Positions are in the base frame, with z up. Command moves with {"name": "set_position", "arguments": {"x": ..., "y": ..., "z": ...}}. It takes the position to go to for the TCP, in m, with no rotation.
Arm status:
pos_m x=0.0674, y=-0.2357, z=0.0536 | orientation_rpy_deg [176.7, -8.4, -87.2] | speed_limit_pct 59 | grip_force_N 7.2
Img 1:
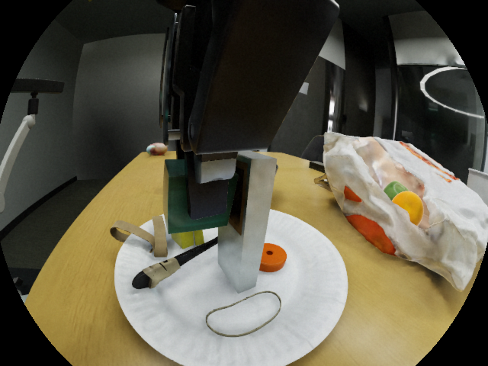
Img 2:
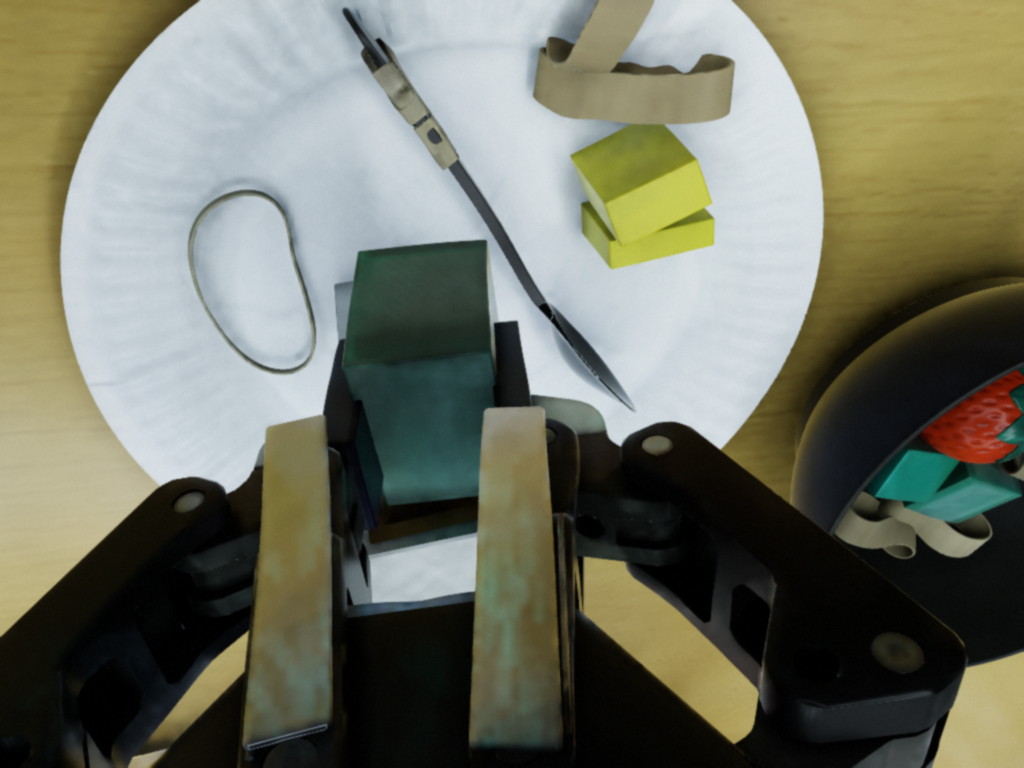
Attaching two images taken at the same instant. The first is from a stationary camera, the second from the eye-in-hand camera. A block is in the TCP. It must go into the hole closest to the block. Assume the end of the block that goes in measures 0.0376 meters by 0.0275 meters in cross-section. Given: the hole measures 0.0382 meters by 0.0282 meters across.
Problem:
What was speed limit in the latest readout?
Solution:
59%
